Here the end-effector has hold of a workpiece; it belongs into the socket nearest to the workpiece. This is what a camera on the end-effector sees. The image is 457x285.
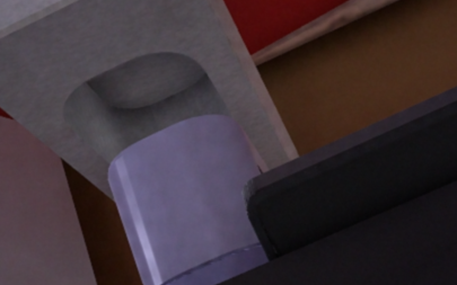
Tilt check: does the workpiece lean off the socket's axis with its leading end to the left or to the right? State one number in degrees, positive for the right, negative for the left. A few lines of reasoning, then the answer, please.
Leading end at (194, 172)
10 mm back along its center line: (216, 228)
If it were straight, that would be at (213, 227)
The difference has a component of 2.3 px to the right
At about 6.53 px/mm, that's 2.3 / 6.53 = 0.4 mm
Its tail end leans asin(0.4 / 10) = 2° that way, so its leading end points to the left
Answer: -2
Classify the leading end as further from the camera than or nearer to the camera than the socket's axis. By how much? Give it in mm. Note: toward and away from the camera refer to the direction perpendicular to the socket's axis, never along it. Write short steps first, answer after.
Leading end at (194, 172), socket at (159, 126)
Gap along the axis ≈ 10.5 mm
Pushed straight in, it lands at (176, 119)
Its miss has a component of 1.9 px nearer to the camera
Scale that way ≈ 3.32 px/mm
Offset = 1.9 / 3.32 = 0.6 mm
Answer: 0.6 mm nearer
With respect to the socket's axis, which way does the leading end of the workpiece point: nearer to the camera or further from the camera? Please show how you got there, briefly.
If it were straight, the workpiece would be seen about 62° from end-on
It's seen about 66° from end-on
Its tail end leans 66 - 62 = 4° further from the camera, so its leading end points nearer to the camera
Answer: Nearer
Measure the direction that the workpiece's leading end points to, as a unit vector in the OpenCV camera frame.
[-0.34, -0.87, 0.34]
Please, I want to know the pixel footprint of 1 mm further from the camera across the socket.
3.3
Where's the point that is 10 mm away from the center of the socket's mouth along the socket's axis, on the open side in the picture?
(176, 177)
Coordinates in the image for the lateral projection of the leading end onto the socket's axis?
(177, 180)
